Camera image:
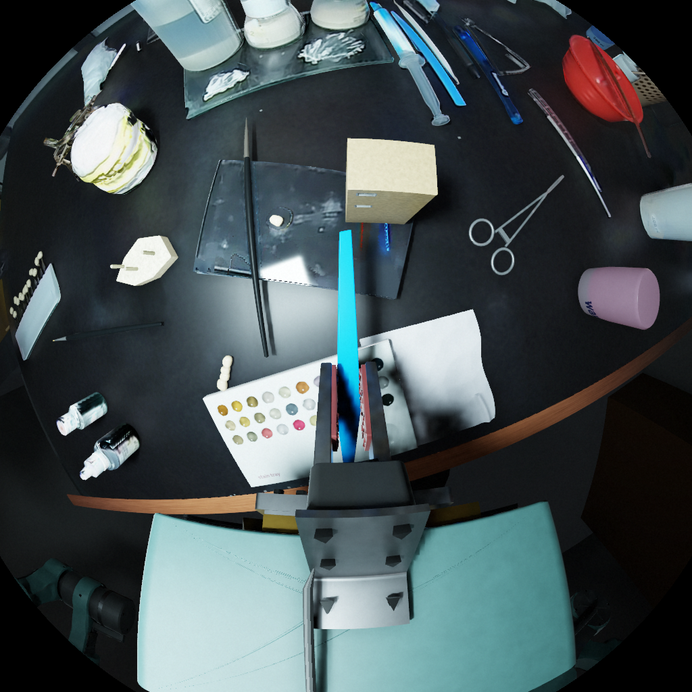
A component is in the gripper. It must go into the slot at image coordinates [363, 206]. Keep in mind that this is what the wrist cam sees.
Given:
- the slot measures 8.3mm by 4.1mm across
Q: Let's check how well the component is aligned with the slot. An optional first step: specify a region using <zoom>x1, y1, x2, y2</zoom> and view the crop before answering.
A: <zoom>300, 180, 400, 280</zoom>
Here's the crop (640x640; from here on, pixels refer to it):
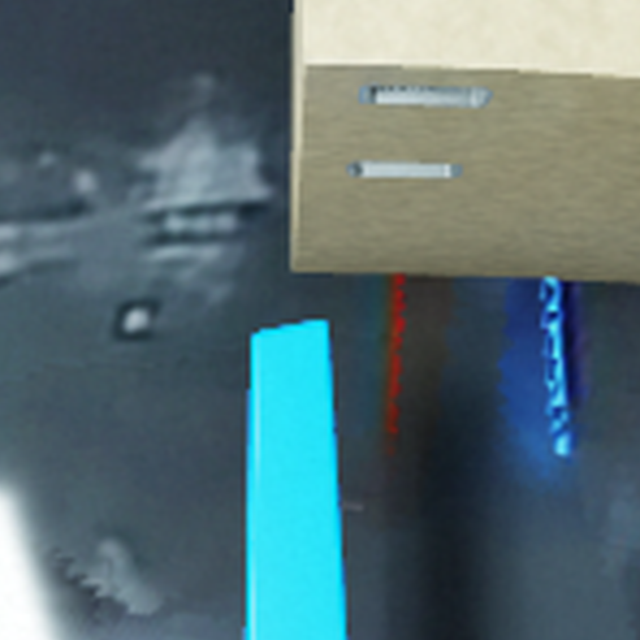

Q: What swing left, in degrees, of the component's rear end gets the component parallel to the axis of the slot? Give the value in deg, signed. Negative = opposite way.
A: 1

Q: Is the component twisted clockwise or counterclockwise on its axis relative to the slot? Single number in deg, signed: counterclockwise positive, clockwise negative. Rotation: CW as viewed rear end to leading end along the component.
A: 0

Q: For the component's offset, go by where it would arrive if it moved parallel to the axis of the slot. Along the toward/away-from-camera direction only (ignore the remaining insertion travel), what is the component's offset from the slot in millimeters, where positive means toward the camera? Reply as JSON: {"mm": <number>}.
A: {"mm": 2}

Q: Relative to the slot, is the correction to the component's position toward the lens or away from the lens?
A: Away from the lens
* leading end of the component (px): (290, 322)
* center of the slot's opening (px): (404, 170)
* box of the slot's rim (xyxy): [351, 162, 458, 177]
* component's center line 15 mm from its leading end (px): (294, 509)
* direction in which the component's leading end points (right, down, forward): [-0.02, -0.98, -0.22]
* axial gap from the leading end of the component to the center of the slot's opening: 13 mm
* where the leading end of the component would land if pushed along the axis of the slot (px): (290, 163)
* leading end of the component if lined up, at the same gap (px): (405, 327)
